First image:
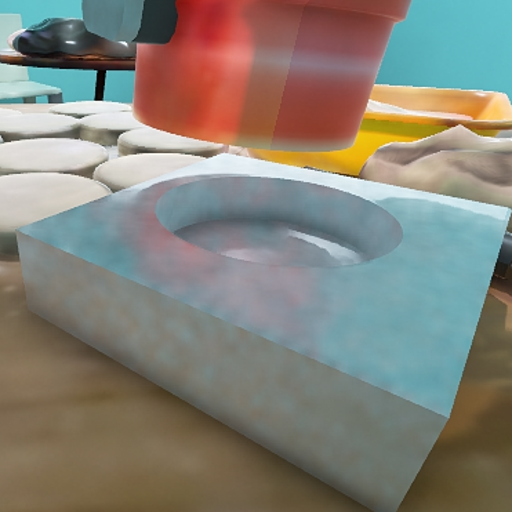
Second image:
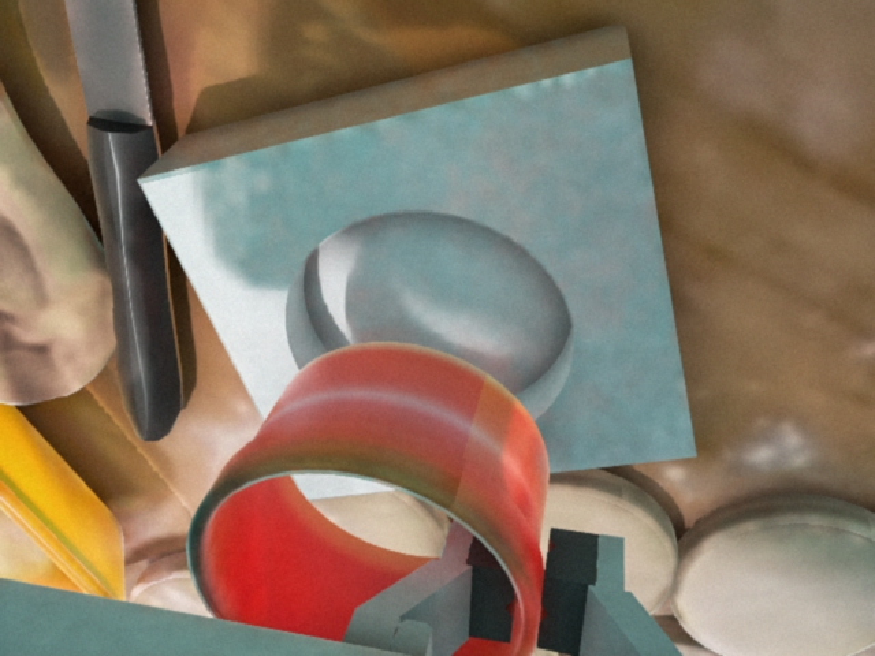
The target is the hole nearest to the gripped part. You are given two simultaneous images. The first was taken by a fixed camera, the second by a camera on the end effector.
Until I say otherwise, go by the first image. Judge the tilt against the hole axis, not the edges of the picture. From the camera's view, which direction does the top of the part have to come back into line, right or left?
Left
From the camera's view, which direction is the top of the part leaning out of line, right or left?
Right
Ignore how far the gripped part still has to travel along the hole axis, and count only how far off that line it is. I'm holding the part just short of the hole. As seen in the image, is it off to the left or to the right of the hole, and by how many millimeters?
To the left, 13 mm
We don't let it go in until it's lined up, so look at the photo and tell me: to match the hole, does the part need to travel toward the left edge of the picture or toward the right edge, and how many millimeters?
Toward the right edge, 13 mm
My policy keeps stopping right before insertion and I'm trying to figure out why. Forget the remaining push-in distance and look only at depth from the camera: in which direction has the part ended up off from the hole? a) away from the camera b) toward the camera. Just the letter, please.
a
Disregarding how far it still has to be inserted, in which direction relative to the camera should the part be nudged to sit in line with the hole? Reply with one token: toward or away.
toward
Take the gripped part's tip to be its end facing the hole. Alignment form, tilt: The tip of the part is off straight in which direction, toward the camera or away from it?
The tip is off straight by 2° toward the camera.
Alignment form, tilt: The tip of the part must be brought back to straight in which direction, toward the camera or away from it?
The tip must be brought back 2° away from the camera.
